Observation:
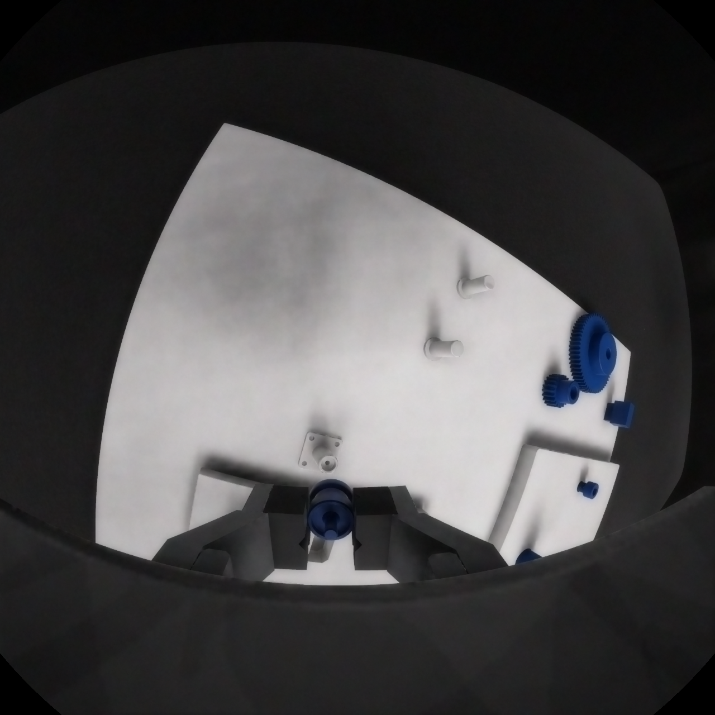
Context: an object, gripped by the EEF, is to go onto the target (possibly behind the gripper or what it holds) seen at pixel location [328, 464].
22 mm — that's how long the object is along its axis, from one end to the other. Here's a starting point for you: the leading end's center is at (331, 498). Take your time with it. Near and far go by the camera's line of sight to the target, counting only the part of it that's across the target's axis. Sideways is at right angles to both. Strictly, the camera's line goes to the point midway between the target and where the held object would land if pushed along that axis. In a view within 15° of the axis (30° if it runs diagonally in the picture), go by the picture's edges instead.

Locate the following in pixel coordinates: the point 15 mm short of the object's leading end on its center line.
(331, 521)
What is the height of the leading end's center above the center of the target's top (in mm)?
32.9 mm
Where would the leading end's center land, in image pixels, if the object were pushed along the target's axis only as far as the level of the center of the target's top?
(311, 465)
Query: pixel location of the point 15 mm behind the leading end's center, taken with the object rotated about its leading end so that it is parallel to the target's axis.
(345, 521)
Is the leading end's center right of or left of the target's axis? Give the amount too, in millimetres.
left, 6.1 mm
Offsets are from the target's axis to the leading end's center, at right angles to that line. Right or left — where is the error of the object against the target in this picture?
Left
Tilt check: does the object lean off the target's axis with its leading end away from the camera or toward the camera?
away
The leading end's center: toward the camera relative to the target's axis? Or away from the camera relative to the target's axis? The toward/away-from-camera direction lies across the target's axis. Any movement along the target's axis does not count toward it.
toward
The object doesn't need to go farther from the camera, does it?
Yes, it does.
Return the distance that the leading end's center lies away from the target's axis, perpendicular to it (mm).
7.2 mm
